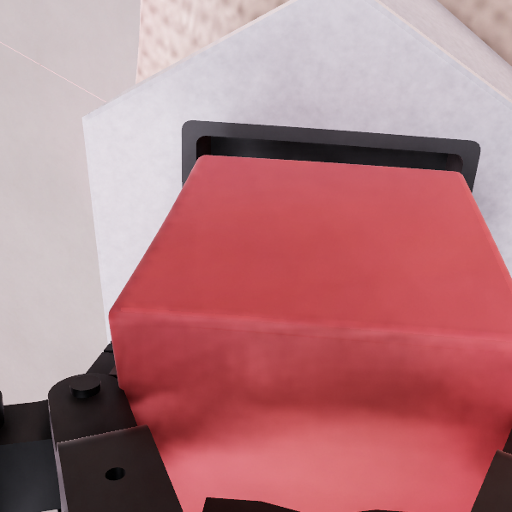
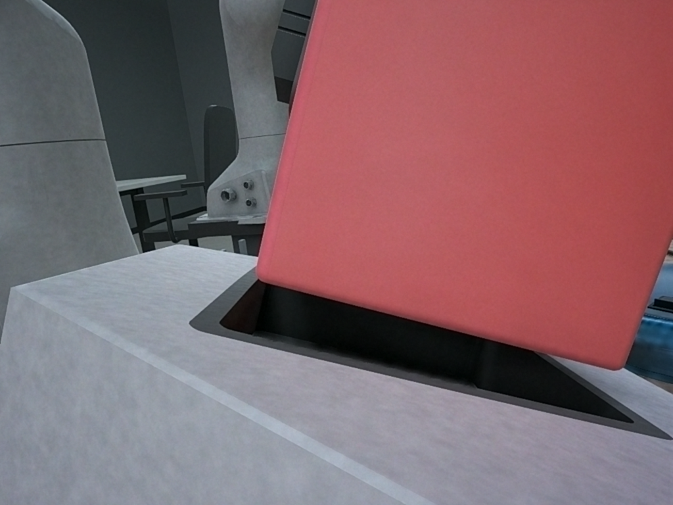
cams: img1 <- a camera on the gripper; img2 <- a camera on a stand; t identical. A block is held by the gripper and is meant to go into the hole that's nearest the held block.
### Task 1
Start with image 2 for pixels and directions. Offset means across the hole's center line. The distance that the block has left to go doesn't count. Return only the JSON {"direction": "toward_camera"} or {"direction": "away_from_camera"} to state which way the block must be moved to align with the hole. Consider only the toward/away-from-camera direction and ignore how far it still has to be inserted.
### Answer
{"direction": "toward_camera"}
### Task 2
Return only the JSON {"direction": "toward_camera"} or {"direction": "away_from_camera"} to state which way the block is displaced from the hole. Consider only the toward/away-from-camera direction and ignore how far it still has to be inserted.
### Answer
{"direction": "away_from_camera"}
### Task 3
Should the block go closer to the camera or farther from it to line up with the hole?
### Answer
Closer
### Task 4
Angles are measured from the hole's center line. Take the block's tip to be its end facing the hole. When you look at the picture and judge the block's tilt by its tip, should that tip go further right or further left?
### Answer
The tip should go further right.
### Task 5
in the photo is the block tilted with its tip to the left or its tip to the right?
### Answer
left
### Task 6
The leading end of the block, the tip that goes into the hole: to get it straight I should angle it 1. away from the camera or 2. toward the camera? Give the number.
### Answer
2
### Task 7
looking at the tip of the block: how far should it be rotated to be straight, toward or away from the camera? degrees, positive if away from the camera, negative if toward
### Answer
-3°
